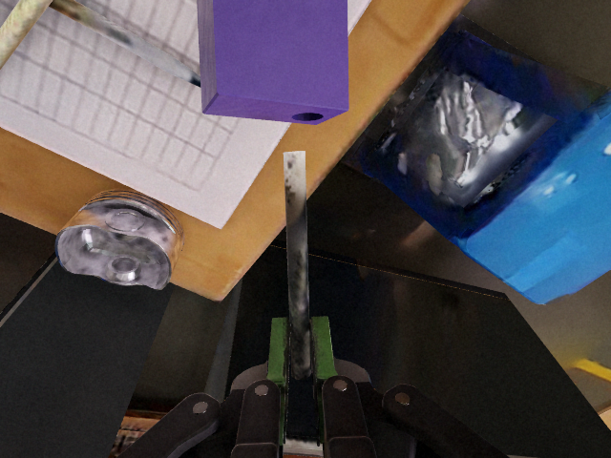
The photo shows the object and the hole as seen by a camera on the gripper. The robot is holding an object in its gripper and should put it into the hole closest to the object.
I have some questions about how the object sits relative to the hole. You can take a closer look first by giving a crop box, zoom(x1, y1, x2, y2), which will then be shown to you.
zoom(200, 80, 360, 240)
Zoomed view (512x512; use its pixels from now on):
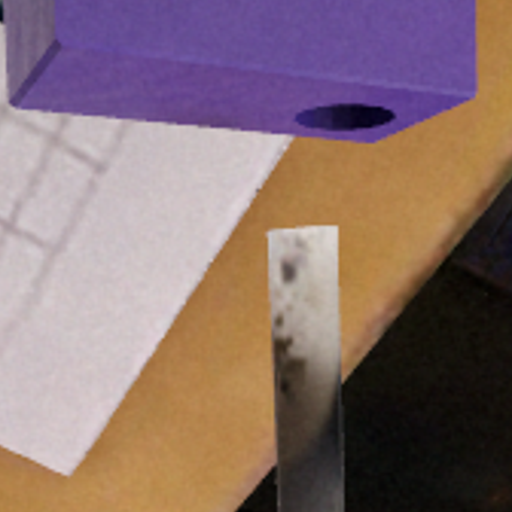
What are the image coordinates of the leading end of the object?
[302, 227]
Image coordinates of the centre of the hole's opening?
[344, 118]
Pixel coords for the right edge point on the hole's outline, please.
[396, 116]
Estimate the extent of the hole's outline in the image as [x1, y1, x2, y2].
[294, 104, 395, 130]
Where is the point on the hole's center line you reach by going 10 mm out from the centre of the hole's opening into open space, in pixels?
[346, 199]
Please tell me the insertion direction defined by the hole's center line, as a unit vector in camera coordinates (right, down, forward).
[-0.02, -1.00, -0.08]
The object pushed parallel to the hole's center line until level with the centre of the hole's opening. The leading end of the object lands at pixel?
[299, 122]
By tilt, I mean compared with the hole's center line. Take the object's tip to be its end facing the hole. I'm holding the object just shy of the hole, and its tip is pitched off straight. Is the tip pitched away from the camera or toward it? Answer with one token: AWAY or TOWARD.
TOWARD
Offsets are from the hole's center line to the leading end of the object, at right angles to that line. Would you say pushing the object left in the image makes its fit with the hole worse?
Yes
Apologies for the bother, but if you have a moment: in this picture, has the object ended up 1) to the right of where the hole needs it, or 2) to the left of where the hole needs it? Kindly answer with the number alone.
2
